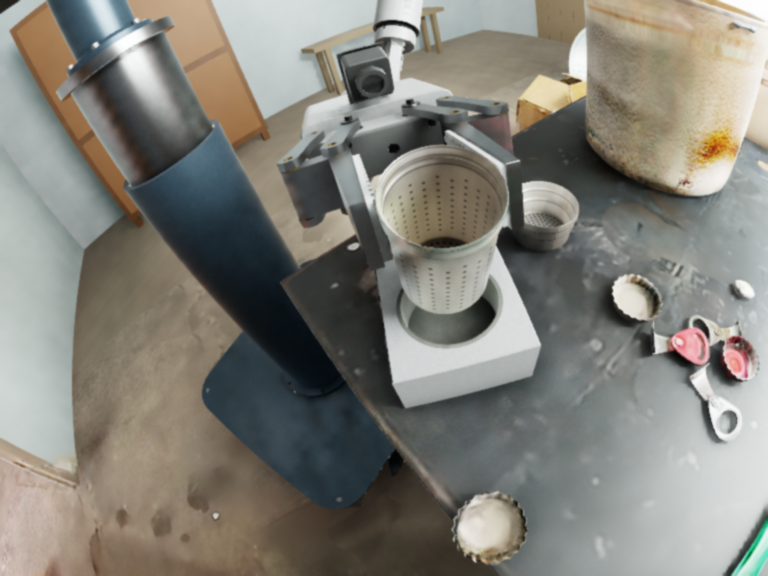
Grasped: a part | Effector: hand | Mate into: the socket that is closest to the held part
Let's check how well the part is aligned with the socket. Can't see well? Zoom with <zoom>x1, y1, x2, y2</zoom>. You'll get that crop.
<zoom>300, 50, 650, 400</zoom>
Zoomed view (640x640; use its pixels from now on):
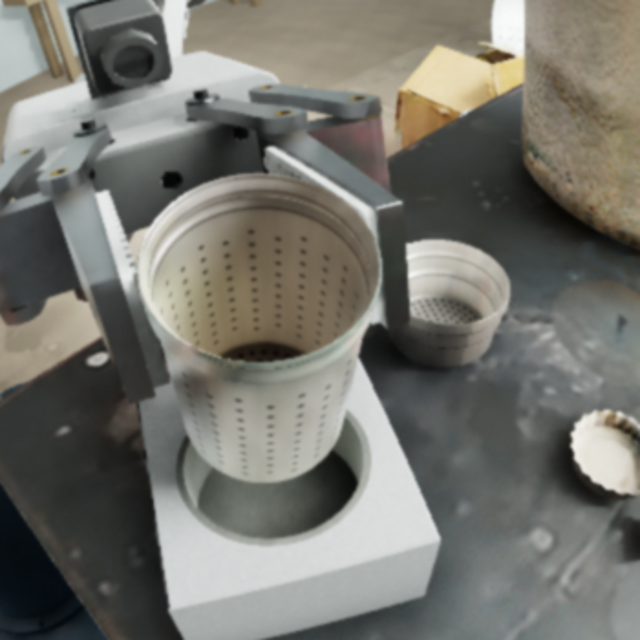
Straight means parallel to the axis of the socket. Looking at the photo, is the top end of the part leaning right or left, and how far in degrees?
Right, 3°
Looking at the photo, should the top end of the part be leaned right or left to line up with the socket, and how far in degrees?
Left, 3°
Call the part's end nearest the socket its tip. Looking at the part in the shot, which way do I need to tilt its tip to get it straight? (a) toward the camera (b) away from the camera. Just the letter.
a
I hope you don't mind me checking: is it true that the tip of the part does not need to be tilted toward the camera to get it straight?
No
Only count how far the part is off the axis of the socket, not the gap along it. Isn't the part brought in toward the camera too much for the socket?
No
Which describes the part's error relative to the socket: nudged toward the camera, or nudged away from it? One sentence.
It's nudged away from the camera.
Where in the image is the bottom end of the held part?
(263, 410)
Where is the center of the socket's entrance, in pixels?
(272, 458)
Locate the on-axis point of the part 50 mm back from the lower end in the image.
(259, 272)
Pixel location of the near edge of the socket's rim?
(283, 537)
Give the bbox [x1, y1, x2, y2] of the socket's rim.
[183, 390, 363, 538]
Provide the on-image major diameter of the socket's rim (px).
180 px
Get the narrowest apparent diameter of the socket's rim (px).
146 px
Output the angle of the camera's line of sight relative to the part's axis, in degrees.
26°
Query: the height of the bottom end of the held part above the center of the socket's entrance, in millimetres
8 mm
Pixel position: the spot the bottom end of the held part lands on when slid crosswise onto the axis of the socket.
(269, 436)
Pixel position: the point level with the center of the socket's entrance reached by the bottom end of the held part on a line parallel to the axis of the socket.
(267, 433)
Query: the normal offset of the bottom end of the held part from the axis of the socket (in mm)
8 mm
